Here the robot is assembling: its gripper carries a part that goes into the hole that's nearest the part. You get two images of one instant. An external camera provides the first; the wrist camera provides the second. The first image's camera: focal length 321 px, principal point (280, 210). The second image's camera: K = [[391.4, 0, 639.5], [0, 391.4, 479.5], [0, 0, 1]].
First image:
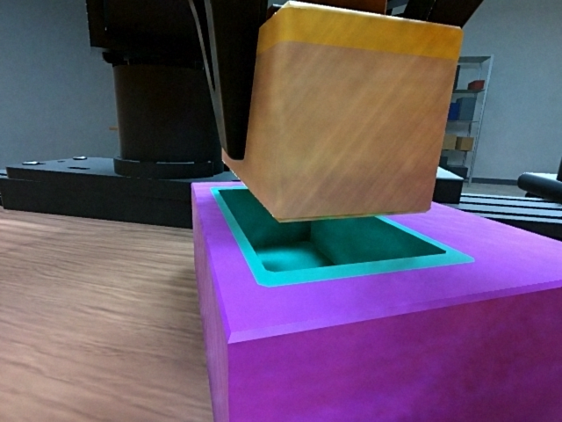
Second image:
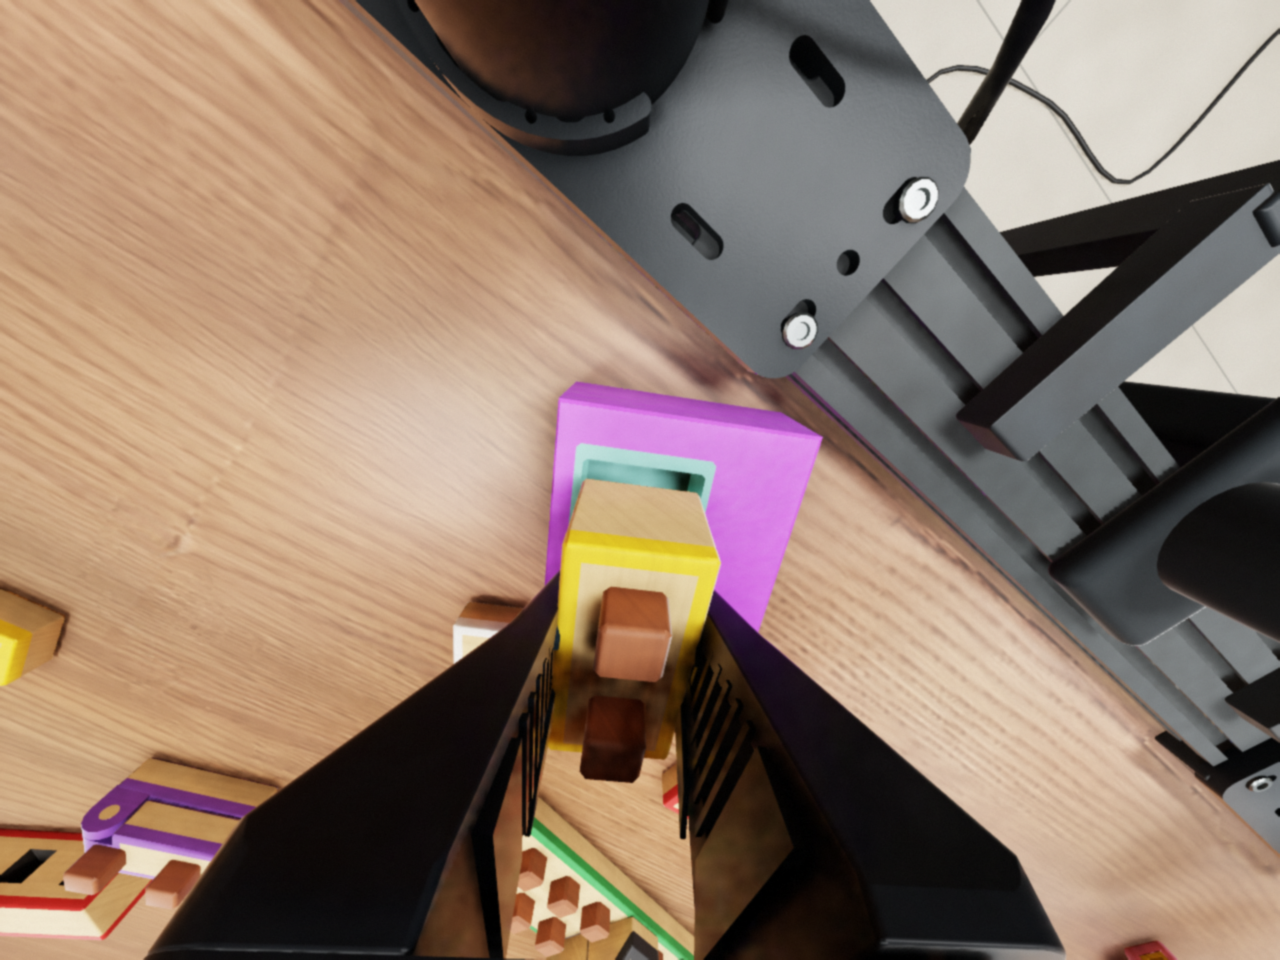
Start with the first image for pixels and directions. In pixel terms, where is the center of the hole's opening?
(299, 211)

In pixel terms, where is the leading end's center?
(297, 181)

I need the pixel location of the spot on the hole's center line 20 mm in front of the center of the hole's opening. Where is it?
(302, 135)

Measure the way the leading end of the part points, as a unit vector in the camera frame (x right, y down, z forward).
[-0.04, 0.95, 0.30]

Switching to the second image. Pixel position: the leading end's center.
(626, 579)

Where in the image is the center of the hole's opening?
(628, 565)

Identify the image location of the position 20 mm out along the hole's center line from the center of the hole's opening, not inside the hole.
(627, 607)

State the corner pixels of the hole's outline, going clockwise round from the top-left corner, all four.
(583, 458), (706, 475), (665, 652), (564, 641)

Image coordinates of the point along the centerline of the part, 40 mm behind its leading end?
(621, 703)

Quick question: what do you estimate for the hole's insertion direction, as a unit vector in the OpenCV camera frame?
[-0.01, -0.37, 0.93]

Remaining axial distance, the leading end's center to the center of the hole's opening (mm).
8 mm

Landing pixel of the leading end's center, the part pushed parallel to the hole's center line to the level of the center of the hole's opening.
(627, 564)

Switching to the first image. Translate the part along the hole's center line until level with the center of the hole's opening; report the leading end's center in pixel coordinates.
(296, 211)

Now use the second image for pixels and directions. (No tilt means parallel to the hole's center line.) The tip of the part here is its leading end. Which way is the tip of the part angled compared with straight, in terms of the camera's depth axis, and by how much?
Toward the camera, 2.4°

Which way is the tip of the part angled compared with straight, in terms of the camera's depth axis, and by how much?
Toward the camera, 2.4°

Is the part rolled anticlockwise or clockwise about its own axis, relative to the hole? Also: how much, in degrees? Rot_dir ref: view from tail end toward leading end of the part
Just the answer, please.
Anticlockwise, 0.5°

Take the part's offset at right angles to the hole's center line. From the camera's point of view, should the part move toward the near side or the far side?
Toward the far side.

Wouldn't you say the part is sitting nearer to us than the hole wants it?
Yes

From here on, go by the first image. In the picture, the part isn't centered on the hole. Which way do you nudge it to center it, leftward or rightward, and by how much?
Rightward, 1 mm

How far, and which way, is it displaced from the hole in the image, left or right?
1 mm left
